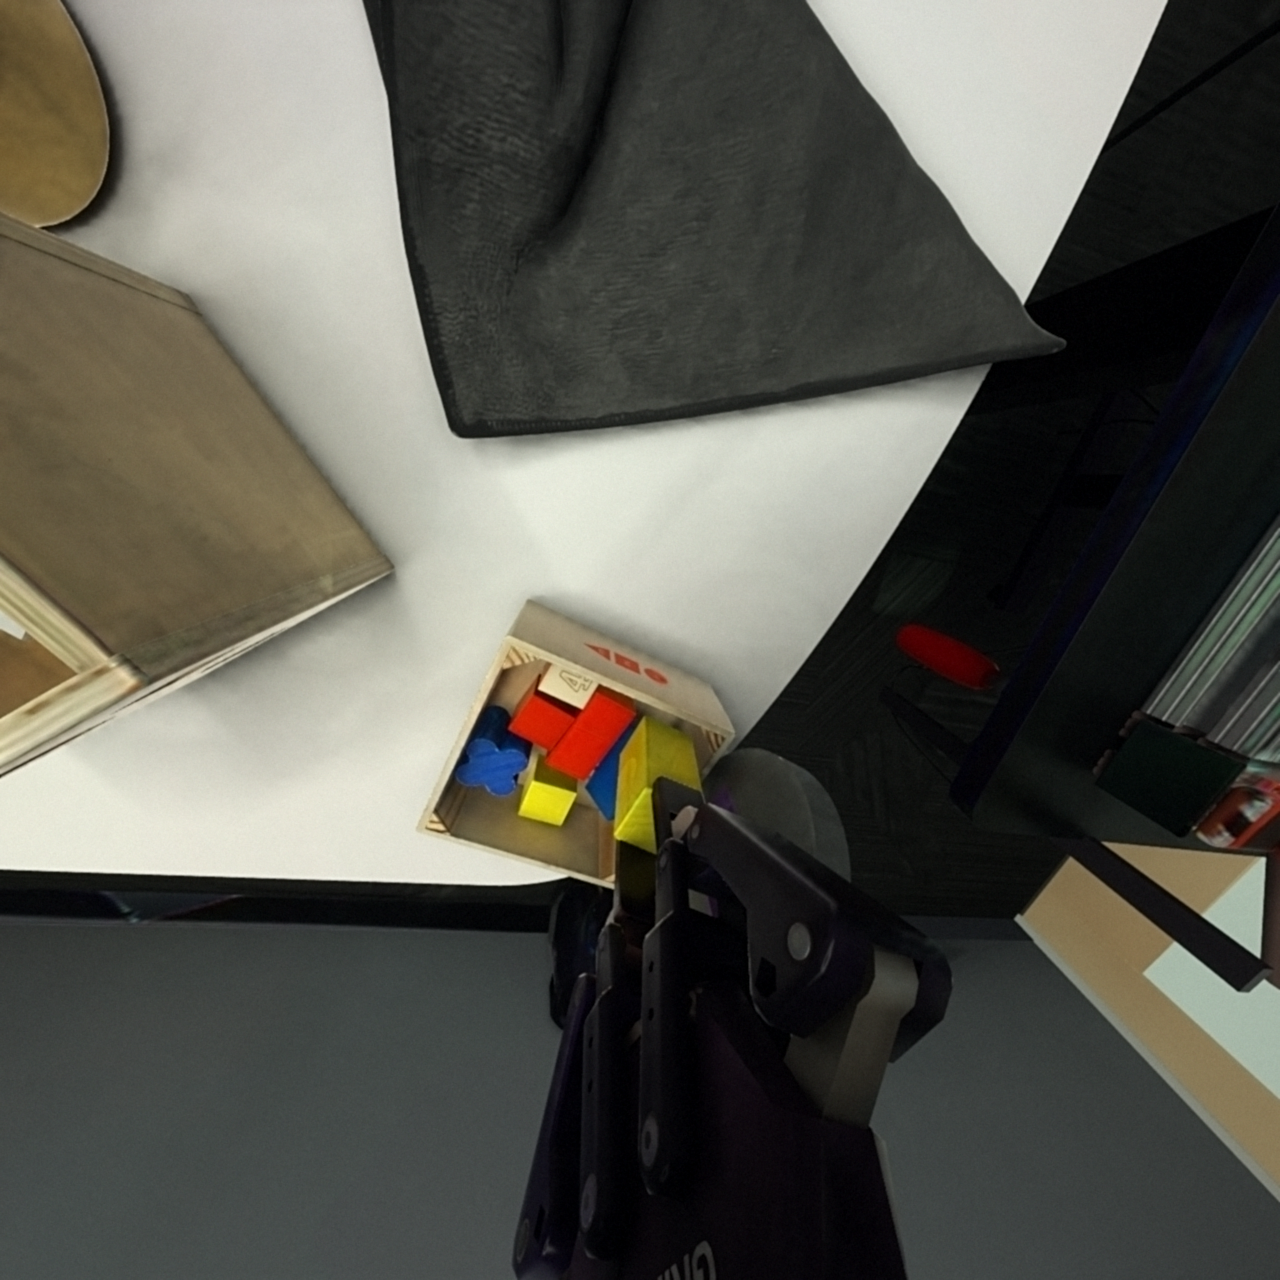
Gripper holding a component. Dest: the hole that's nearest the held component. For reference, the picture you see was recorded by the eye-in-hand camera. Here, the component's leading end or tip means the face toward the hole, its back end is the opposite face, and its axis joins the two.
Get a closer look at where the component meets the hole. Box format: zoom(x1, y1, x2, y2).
zoom(570, 640, 970, 1040)
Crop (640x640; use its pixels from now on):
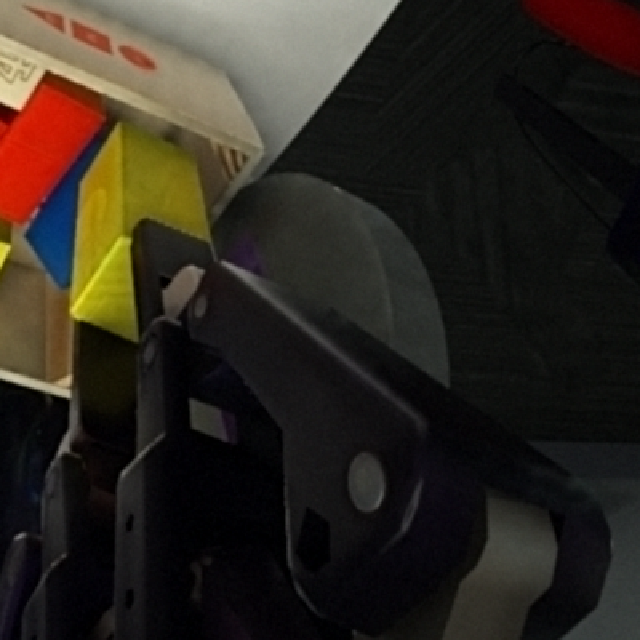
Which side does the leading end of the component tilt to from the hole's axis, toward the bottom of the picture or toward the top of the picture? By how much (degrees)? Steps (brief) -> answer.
Leading end at (181, 244)
20 mm back along its center line: (123, 217)
If it were straight, that would be at (125, 220)
The difference has a component of 2.3 px toward the top of the picture
At about 3.53 px/mm, that's 2.3 / 3.53 = 0.7 mm
Its back end leans asin(0.7 / 20) = 2° that way, so its leading end points toward the bottom of the picture
So: 2° down
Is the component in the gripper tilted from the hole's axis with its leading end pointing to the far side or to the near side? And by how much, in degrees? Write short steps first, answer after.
If it were straight, the component would be seen about 61° from end-on
It's seen about 67° from end-on
Its back end leans 67 - 61 = 6° to the far side, so its leading end points to the near side
So: 6° to the near side
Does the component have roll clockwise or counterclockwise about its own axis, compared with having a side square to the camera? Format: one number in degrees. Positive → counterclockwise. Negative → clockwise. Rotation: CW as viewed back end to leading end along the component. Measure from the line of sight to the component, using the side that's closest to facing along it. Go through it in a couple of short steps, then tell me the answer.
Across its leading end, its midline runs from (157, 277) to (206, 209)
Square to the camera, that would run from (163, 292) to (199, 198)
So it's rolled about 34° clockwise
So: -34
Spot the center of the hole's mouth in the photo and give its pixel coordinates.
(244, 349)
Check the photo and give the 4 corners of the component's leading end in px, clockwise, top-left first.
(196, 153), (221, 282), (163, 357), (153, 216)
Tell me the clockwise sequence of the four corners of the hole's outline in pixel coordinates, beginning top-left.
(248, 237), (315, 414), (239, 490), (194, 302)
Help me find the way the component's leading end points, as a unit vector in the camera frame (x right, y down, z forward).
[0.88, 0.45, 0.16]
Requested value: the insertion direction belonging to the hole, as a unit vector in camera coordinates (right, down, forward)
[0.85, 0.45, 0.27]
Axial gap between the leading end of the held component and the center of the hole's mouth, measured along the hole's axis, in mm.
32.7 mm
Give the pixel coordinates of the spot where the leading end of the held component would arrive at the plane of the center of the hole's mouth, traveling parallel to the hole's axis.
(266, 280)
